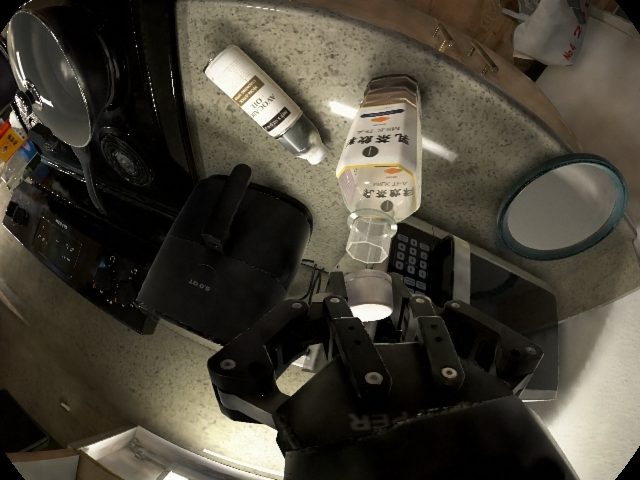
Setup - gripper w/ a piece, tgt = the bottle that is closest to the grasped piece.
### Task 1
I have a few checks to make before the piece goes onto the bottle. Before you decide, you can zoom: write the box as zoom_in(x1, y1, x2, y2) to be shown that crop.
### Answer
zoom_in(320, 230, 450, 360)
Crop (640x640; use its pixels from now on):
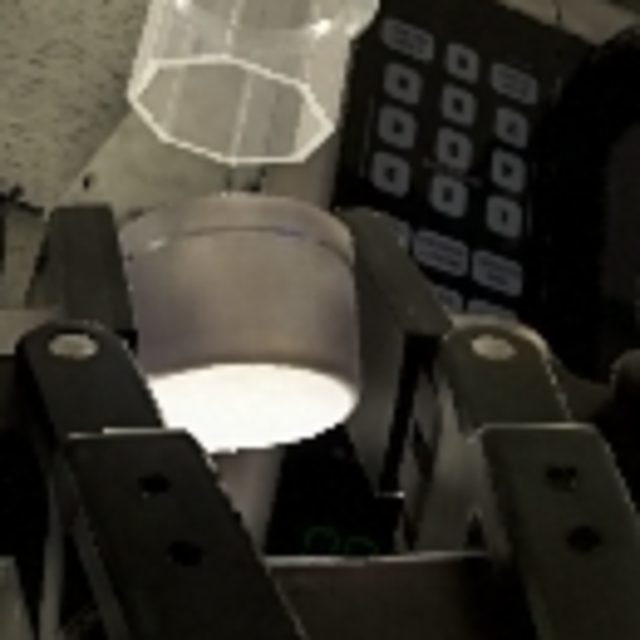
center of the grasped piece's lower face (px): (229, 251)
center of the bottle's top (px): (229, 113)
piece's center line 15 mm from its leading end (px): (234, 359)
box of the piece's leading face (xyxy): [105, 192, 351, 300]
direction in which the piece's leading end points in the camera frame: [0.04, -0.82, 0.57]
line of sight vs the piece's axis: 64°
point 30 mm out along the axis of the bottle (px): (178, 336)
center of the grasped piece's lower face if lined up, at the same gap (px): (209, 202)
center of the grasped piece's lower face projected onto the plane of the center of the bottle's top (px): (247, 166)
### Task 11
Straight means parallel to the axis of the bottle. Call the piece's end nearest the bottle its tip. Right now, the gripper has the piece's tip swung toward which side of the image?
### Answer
Left
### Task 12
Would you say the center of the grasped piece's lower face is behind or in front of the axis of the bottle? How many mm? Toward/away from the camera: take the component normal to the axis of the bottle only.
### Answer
behind, 13 mm
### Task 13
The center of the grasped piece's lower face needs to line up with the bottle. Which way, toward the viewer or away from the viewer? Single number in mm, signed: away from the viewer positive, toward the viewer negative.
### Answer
-13
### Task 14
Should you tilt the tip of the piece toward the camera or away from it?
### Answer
toward
